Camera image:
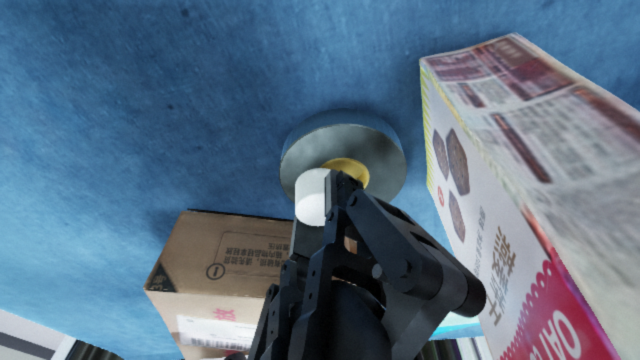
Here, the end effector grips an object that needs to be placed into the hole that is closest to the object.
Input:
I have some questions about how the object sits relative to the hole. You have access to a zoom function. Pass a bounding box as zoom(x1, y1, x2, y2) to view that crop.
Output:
zoom(230, 90, 390, 250)
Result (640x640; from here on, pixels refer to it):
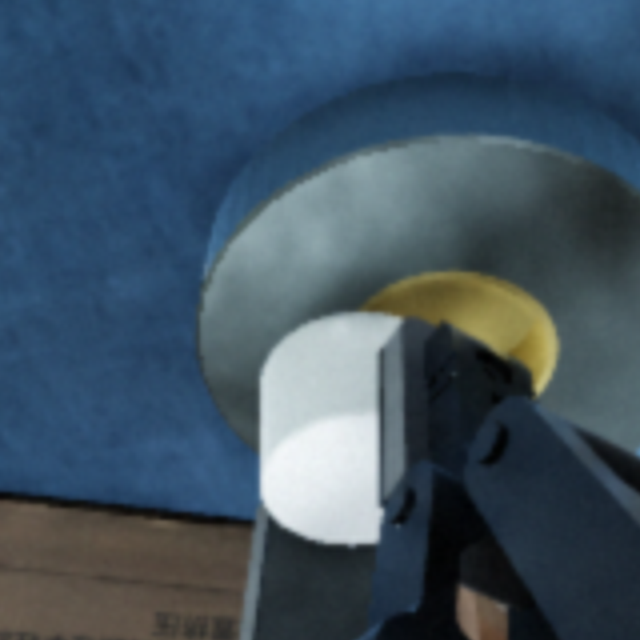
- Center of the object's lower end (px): (352, 376)
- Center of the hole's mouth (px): (448, 356)
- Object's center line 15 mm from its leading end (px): (361, 443)
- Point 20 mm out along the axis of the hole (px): (453, 441)
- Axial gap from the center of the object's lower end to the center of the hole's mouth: 0.0046 m
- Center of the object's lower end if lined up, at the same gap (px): (449, 374)
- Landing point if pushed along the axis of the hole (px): (352, 358)
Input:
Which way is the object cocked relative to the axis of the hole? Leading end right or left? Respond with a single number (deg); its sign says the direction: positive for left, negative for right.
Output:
+7
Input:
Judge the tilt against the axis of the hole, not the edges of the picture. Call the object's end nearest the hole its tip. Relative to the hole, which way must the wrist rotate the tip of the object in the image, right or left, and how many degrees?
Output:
Right, 7 degrees
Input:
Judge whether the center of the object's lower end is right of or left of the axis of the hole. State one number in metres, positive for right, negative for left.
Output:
-0.0166
